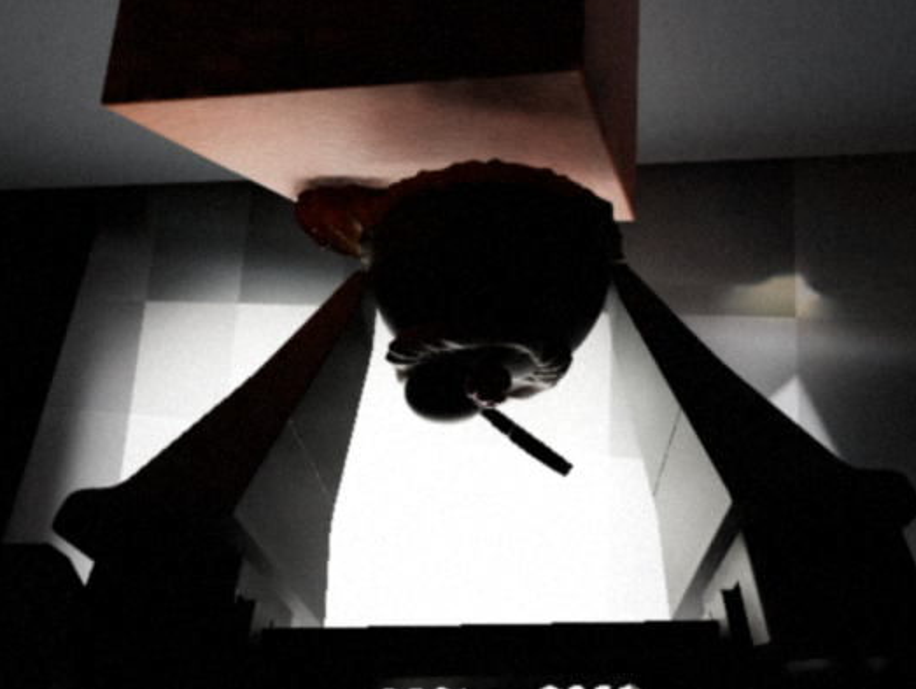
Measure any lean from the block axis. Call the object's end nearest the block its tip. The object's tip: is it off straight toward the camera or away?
Away, by 21°.
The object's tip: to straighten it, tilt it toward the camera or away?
Toward, by 21°.
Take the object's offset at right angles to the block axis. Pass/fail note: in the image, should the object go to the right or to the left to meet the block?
To the left
